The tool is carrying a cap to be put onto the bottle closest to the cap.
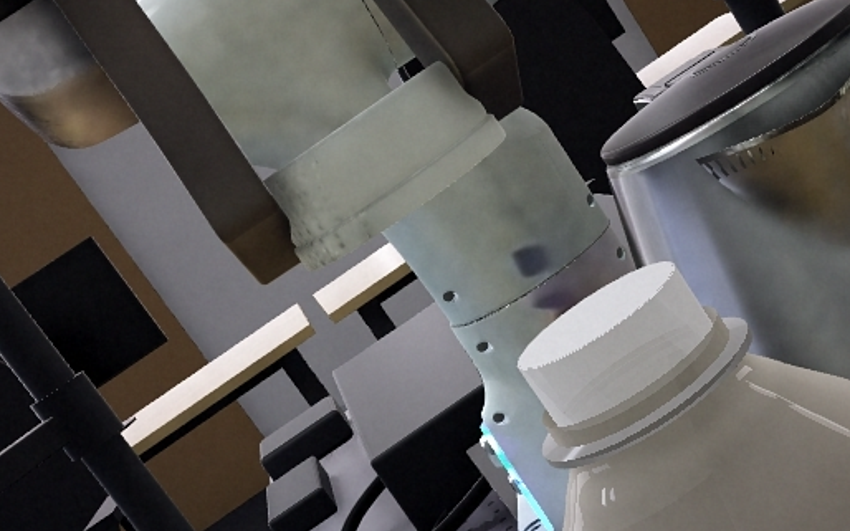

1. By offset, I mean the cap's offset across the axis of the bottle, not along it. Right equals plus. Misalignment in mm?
-11 mm
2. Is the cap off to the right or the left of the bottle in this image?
The left
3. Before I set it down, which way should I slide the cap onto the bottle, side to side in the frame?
Right
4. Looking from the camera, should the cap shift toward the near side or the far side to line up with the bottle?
Near side
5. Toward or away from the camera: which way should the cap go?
Toward the camera
